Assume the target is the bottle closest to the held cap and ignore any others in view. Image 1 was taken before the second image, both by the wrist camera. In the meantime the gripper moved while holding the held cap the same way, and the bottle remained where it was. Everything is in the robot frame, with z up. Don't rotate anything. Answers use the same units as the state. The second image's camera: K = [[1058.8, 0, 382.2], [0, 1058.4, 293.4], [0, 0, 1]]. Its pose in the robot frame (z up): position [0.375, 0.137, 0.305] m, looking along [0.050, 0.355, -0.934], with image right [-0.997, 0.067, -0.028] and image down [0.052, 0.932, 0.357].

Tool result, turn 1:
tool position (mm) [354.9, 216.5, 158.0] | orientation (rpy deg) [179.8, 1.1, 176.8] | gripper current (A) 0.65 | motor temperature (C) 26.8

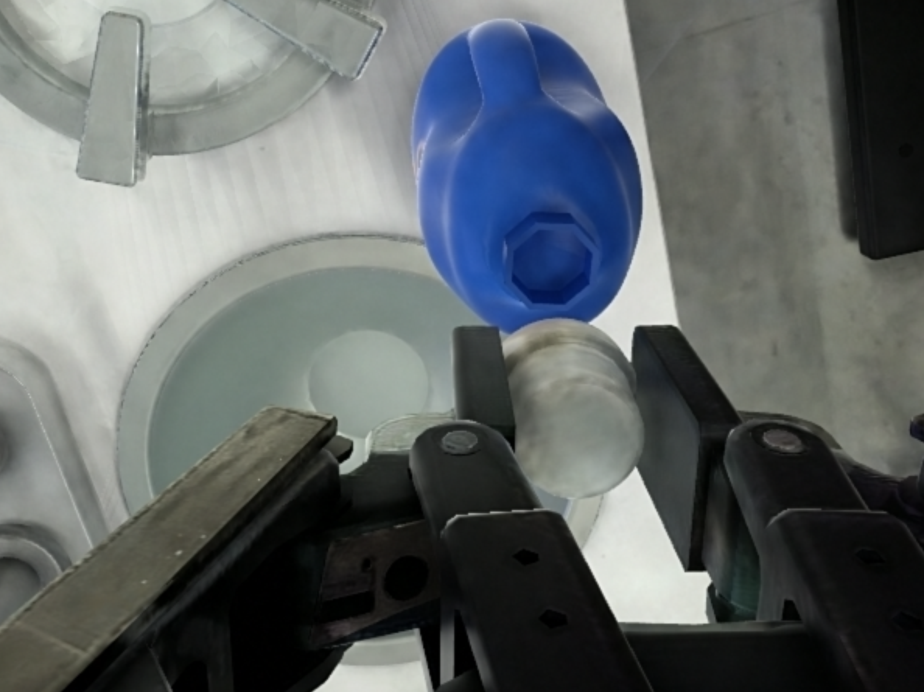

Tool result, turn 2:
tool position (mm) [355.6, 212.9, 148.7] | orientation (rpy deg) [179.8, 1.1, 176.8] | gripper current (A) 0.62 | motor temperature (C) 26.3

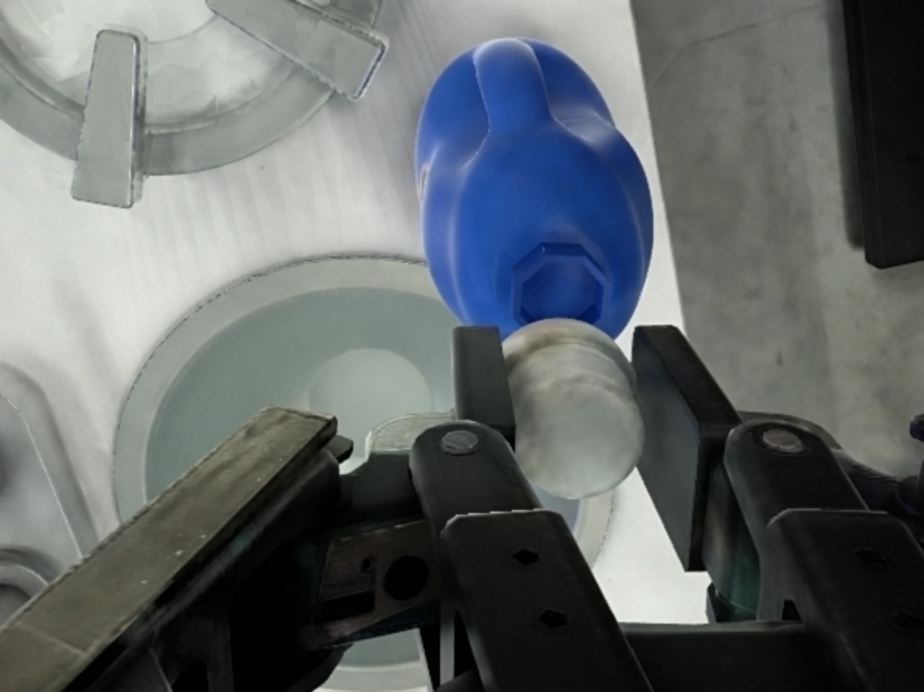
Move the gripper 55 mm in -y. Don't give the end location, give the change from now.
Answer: [0.0, -55.0, 0.0]
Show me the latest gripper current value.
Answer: 0.62 A
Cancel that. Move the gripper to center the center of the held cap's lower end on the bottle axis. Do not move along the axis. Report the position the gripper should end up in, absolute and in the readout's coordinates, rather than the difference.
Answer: [350.6, 209.7, 148.7]
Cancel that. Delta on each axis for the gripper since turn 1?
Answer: [0.7, -3.6, -9.3]
